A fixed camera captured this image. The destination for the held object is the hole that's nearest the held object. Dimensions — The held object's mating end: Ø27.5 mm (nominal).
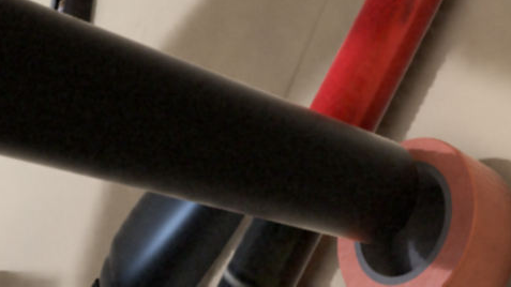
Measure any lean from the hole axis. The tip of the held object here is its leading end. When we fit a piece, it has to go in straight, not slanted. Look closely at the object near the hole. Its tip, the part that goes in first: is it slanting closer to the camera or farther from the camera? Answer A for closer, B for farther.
B

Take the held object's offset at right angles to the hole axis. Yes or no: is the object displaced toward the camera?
No

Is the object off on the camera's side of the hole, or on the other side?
the other side

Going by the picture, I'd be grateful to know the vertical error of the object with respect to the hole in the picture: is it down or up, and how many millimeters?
Up, 4.4 mm

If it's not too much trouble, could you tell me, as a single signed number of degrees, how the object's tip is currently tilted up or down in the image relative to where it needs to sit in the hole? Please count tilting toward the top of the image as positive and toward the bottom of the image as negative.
+6°
